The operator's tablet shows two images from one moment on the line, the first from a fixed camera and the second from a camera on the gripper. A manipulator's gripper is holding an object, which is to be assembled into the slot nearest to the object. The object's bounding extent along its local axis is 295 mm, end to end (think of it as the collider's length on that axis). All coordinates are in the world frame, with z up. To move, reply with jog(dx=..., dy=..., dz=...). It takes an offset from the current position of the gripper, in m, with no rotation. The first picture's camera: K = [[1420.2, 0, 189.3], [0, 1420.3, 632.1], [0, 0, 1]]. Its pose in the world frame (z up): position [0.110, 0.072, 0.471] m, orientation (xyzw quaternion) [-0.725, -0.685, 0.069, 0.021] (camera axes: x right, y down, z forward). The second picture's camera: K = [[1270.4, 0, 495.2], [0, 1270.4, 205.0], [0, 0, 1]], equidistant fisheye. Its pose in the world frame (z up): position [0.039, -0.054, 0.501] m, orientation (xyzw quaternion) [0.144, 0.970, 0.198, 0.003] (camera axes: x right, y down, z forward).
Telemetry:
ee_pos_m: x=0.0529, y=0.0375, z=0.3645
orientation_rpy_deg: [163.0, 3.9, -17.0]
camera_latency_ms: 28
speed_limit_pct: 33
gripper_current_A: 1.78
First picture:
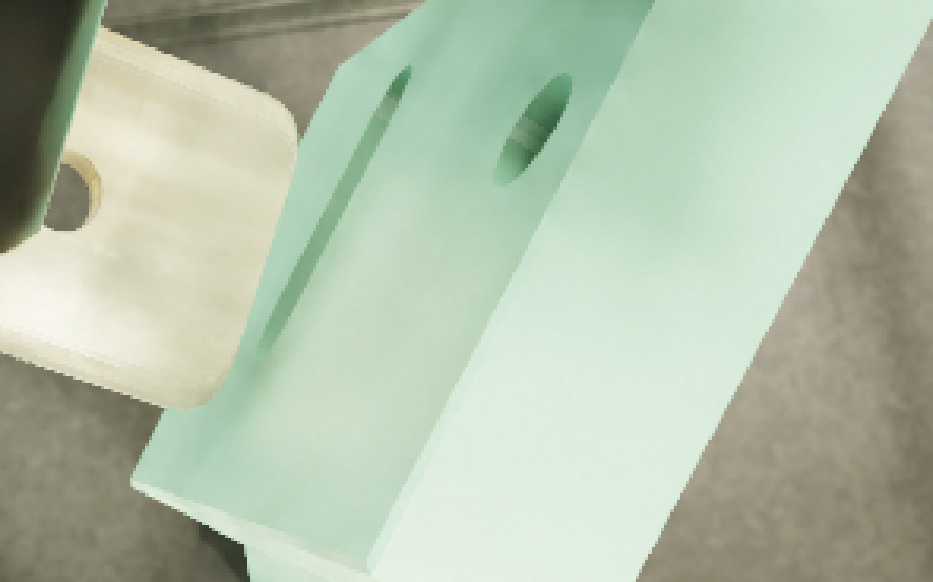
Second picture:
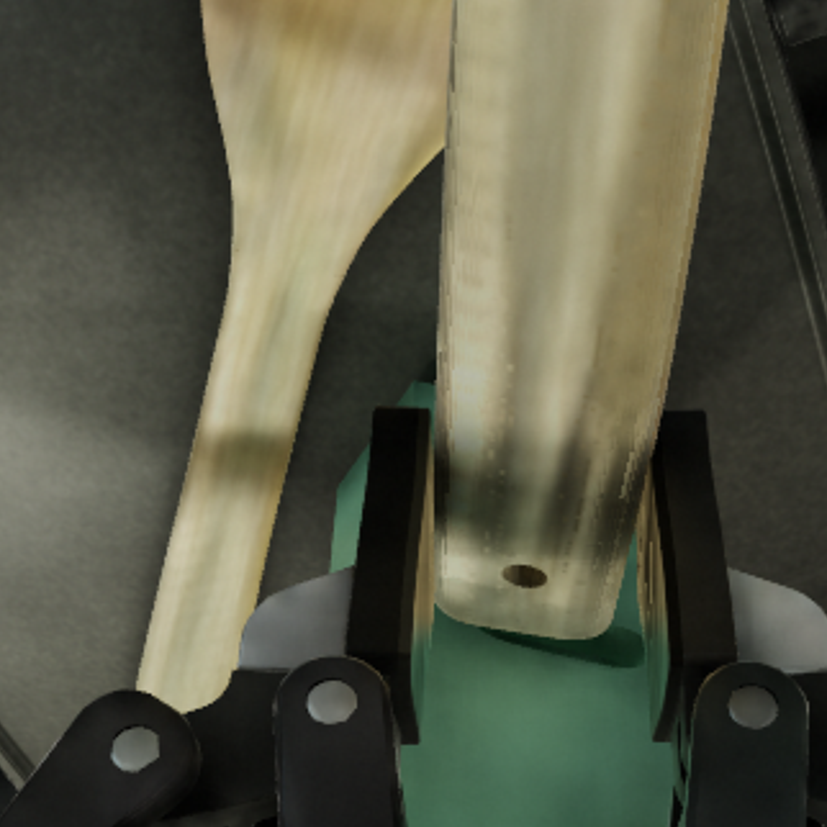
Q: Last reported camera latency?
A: 28 ms
